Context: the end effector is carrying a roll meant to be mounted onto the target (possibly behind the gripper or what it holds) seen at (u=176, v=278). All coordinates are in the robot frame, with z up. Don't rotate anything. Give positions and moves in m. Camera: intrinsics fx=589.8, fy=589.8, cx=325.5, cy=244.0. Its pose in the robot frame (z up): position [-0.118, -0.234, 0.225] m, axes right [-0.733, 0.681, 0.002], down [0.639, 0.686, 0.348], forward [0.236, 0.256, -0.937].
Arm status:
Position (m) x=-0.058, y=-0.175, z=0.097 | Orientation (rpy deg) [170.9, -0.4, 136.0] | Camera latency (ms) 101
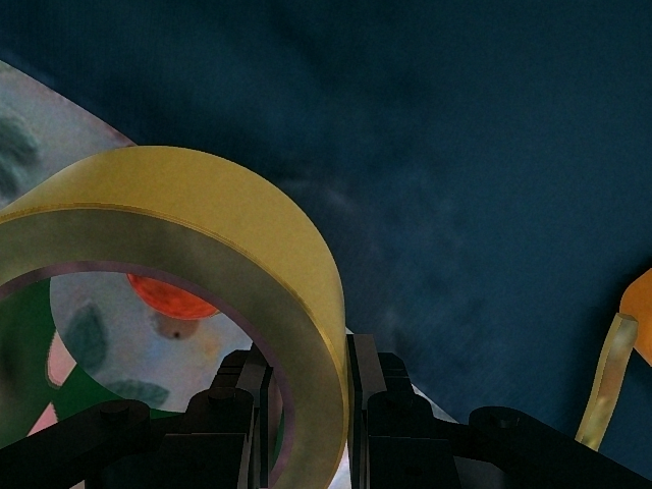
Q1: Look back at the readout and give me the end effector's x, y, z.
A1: x=-0.058, y=-0.175, z=0.097
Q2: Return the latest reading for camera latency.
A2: 101 ms
